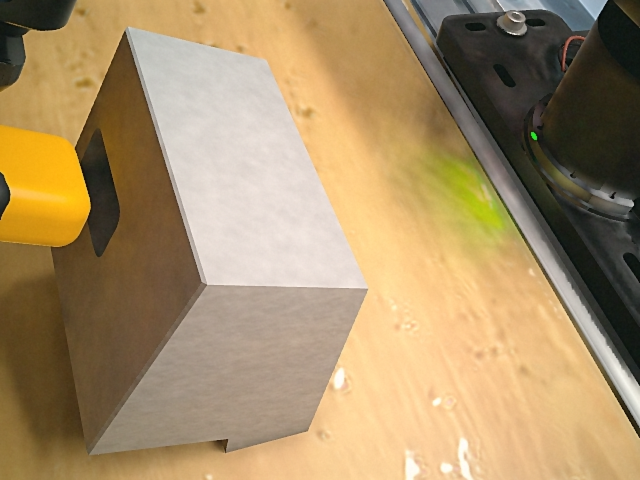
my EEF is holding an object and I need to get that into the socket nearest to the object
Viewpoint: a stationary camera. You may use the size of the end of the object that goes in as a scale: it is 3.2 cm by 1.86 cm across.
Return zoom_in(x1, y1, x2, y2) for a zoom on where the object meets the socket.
zoom_in(0, 80, 230, 310)
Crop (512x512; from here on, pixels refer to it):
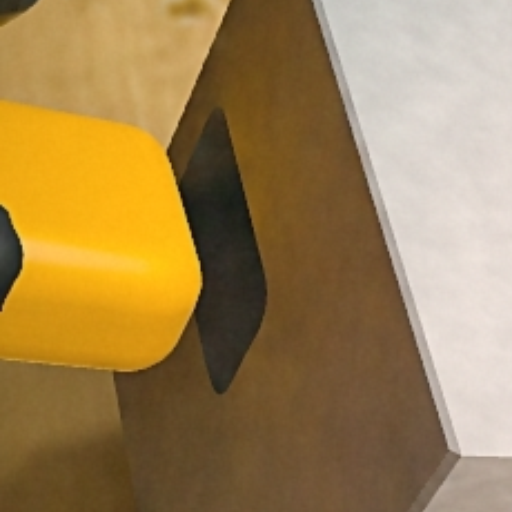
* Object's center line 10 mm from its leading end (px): [87, 239]
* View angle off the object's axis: 70 deg
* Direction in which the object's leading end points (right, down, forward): [0.78, 0.11, 0.62]
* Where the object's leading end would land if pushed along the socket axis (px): [218, 256]
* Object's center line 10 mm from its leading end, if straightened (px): [86, 243]
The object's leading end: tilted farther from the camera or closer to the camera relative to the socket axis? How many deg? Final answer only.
2 deg farther
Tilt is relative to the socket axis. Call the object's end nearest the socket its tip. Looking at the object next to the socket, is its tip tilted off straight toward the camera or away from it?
Its tip is tilted off away from the camera.
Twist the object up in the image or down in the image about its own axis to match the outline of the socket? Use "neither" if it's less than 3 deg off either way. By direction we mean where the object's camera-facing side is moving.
Down
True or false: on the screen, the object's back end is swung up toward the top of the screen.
True
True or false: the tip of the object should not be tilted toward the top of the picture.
False
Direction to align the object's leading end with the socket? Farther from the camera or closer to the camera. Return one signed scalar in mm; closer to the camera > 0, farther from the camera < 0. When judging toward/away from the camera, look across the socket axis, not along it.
0
